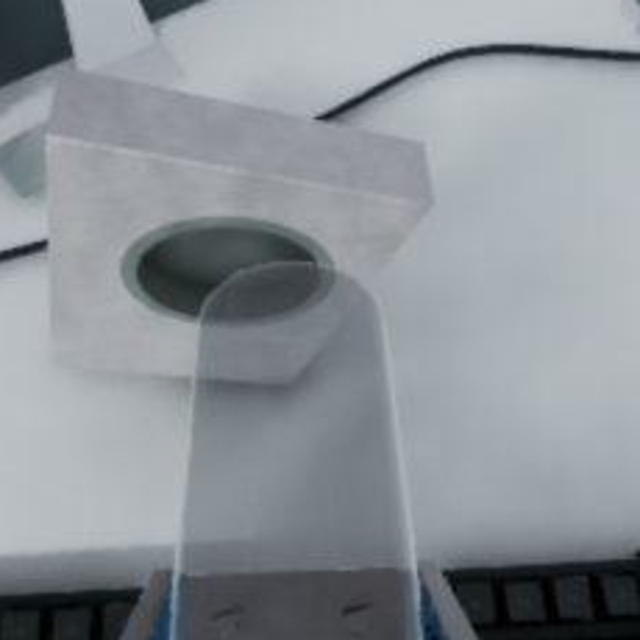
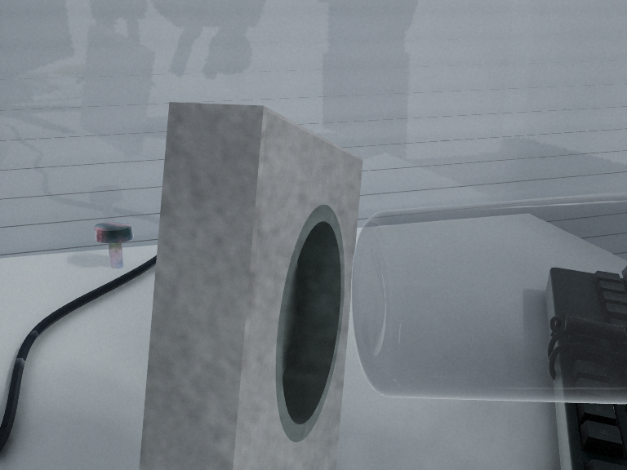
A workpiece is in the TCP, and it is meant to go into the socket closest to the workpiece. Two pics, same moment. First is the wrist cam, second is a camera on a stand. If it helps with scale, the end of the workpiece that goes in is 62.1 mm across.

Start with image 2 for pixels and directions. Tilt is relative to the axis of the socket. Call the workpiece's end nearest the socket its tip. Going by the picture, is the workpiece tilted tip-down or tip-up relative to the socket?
tip-down

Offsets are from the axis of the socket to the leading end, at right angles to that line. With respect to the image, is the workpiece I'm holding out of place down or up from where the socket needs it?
up

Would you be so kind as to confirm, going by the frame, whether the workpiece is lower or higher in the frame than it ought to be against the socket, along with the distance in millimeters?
Higher, 8.3 mm

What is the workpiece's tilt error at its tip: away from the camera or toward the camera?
The tip is off by 4.5° away from the camera.

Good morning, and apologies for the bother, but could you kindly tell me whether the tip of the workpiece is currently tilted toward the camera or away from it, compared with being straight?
Away

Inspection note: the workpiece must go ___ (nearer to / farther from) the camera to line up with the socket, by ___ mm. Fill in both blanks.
Nearer to, 19.7 mm
